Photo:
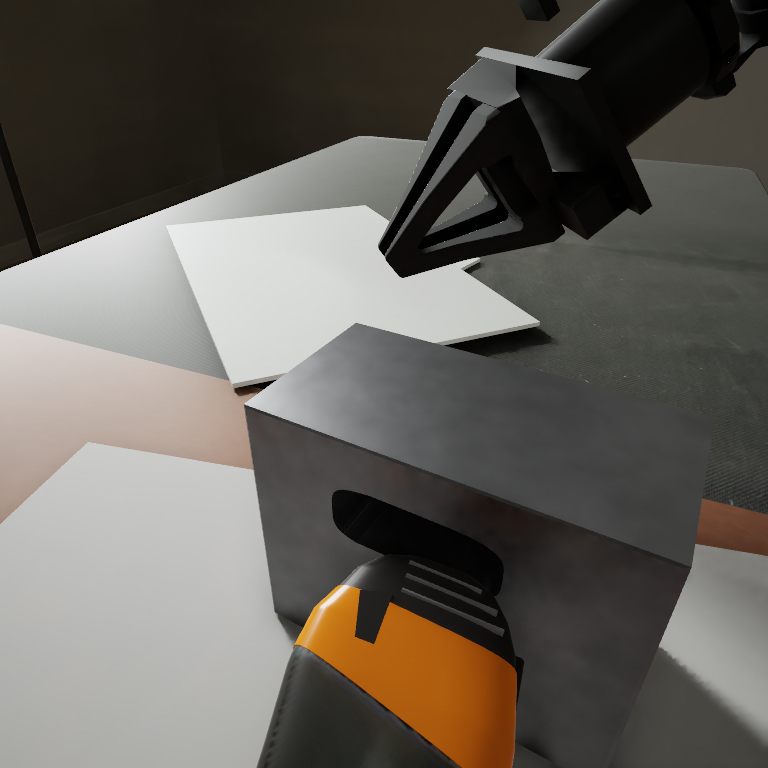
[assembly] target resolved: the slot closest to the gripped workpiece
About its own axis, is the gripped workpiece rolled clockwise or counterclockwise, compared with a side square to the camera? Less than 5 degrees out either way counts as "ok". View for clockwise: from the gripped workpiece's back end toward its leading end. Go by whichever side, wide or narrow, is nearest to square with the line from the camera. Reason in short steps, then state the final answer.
Across its leading end, its midline runs from (389, 559) to (489, 596)
Square to the camera, that would run from (389, 559) to (489, 596)
So it's rolled about 0°
Final answer: ok
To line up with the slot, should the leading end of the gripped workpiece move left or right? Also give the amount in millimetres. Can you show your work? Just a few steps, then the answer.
Leading end at (438, 577), slot at (411, 540)
Gap along the axis ≈ 6.0 mm
Pushed straight in, it lands at (449, 559)
Its miss has a component of 41.9 px right
Scale that way ≈ 4.29 px/mm
Offset = 41.9 / 4.29 = 9.8 mm
Final answer: Left, 9.8 mm
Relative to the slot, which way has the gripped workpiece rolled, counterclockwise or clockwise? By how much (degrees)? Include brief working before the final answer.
Across its leading end, its midline runs from (389, 559) to (489, 596)
Matched to the slot, that would run from (389, 563) to (490, 592)
So it's rolled about 9° clockwise
Final answer: Clockwise, 9 degrees
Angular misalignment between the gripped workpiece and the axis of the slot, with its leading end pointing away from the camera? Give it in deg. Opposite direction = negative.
-4
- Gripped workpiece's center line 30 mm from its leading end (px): (396, 710)
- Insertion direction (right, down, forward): [0.49, -0.46, 0.74]
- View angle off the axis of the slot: 52 degrees
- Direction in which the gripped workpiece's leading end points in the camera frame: [0.34, -0.61, 0.72]
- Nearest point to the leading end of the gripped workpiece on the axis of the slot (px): (399, 557)
